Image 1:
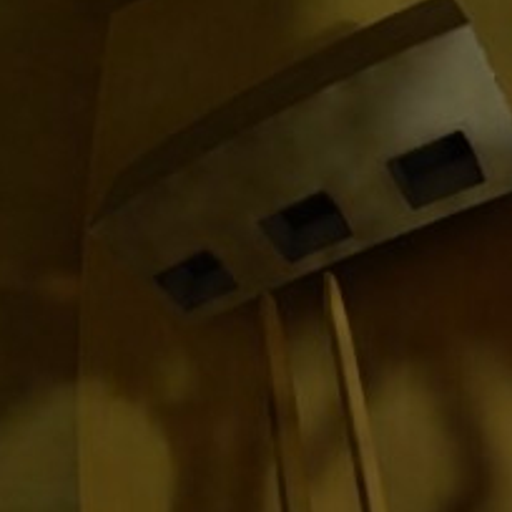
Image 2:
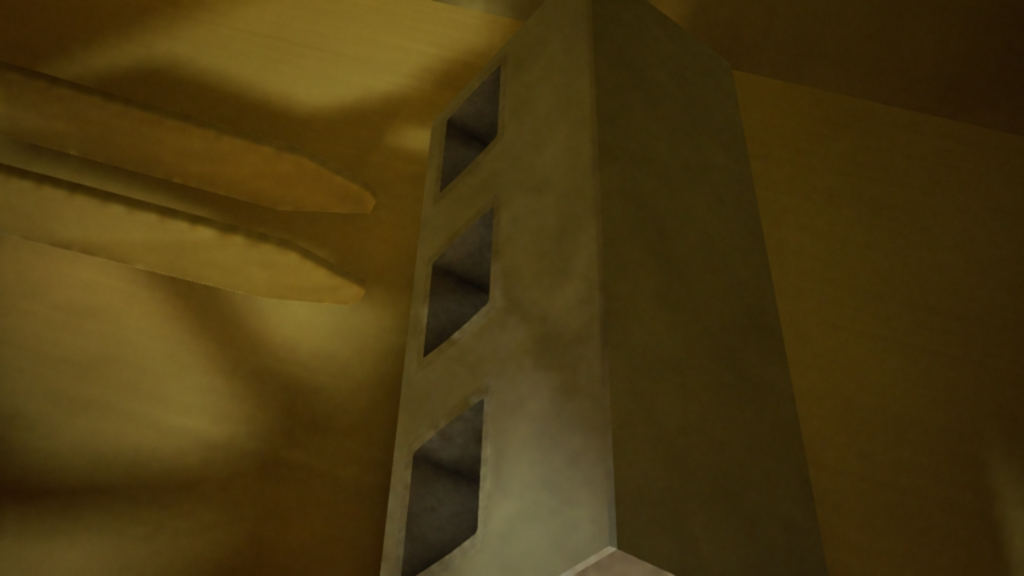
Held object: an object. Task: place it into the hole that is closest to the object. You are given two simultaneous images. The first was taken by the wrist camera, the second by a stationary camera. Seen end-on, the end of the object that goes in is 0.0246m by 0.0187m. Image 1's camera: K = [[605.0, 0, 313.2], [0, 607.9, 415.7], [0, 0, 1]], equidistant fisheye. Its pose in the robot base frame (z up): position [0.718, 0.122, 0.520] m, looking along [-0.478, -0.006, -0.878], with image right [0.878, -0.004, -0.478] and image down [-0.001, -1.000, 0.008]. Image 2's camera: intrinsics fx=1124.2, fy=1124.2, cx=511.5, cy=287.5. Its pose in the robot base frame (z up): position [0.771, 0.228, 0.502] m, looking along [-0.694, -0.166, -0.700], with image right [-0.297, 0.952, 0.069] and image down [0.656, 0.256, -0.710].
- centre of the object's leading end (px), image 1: [298, 287]
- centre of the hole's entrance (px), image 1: [305, 228]
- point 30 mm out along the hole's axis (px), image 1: [299, 286]
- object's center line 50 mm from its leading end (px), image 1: [320, 423]
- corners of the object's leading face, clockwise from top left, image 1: [260, 293], [329, 268], [336, 281], [269, 305]
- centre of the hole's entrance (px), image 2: [458, 281]
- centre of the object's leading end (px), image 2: [367, 246]
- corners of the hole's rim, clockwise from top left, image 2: [432, 261], [493, 204], [488, 303], [422, 360]
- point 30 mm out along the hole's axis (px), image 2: [324, 207]
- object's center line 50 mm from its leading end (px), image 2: [103, 175]
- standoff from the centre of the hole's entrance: 15.0 mm
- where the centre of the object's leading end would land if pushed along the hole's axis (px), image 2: [430, 280]
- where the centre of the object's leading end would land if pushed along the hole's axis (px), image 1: [301, 259]
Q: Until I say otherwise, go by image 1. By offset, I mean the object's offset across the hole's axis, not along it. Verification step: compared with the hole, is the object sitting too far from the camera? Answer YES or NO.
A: YES
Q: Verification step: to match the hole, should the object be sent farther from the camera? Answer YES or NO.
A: NO
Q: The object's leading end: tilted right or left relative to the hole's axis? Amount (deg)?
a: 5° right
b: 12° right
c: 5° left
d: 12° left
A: d
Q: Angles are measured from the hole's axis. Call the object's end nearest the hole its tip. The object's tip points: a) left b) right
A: a
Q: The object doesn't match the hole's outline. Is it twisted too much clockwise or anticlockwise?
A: clockwise
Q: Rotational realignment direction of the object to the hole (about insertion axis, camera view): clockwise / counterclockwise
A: counterclockwise
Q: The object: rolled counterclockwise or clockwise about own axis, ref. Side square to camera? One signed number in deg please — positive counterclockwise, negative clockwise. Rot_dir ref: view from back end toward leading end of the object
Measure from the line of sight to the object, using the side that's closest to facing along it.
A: 16
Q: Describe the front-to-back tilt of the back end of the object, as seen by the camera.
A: Leaning away from the camera
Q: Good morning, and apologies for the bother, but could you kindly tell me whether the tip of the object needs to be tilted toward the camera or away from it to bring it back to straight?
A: Away
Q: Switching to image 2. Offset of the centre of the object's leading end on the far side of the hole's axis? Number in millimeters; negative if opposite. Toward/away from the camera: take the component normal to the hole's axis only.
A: 12.9
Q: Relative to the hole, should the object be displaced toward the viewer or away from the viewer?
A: Toward the viewer
